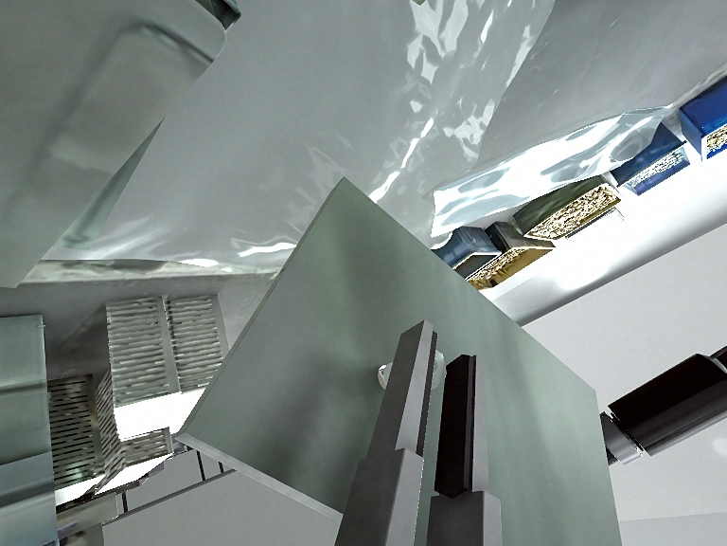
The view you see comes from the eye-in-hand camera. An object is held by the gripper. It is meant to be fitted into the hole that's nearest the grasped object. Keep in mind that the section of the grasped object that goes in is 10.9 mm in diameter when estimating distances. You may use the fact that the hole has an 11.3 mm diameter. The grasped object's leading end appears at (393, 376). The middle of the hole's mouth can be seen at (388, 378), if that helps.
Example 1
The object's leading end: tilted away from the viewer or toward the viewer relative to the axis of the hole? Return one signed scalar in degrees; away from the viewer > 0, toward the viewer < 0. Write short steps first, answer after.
Leading end at (393, 376)
10 mm back along its center line: (407, 372)
If it were straight, that would be at (409, 370)
The difference has a component of 2.0 px toward the viewer
At about 1.72 px/mm, that's 2.0 / 1.72 = 1.2 mm
Its tail end leans asin(1.2 / 10) = 7° that way, so its leading end points away from the viewer
Final answer: 7
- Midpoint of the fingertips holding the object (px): (442, 348)
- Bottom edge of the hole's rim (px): (393, 391)
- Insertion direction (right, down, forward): [-0.59, 0.44, 0.68]
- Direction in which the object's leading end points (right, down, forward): [-0.52, 0.38, 0.77]
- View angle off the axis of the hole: 43°
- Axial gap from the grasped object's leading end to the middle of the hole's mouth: 3.4 mm
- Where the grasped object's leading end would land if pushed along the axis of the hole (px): (388, 377)
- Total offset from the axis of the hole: 0.1 mm
